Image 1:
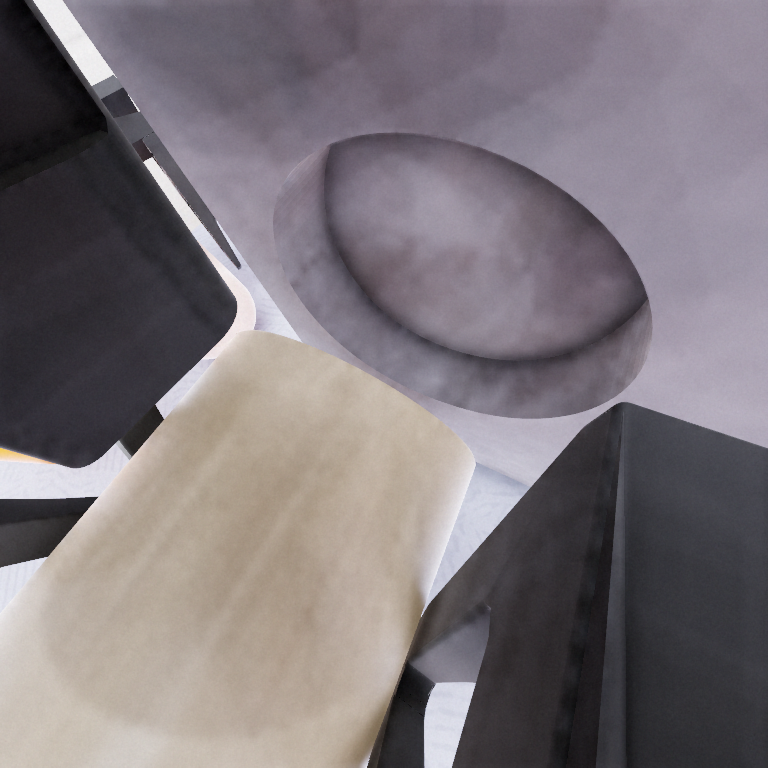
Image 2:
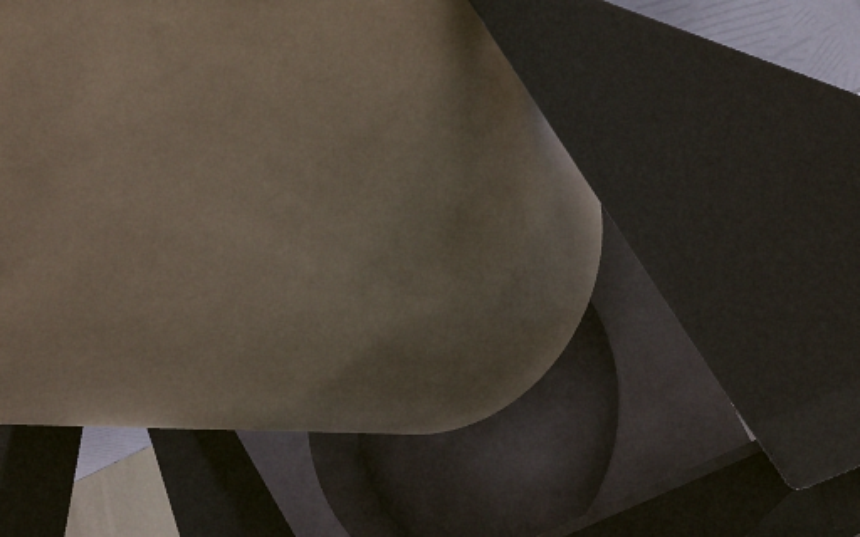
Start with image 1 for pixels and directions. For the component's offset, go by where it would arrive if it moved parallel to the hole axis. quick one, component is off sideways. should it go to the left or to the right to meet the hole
to the right
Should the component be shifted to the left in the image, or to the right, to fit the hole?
It should be shifted to the right.
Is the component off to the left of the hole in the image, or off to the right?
It's off to the left.
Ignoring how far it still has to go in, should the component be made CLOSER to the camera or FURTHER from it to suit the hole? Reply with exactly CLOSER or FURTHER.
CLOSER
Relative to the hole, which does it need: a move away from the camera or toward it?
toward
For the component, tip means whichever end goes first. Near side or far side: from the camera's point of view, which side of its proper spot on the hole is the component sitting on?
Far side
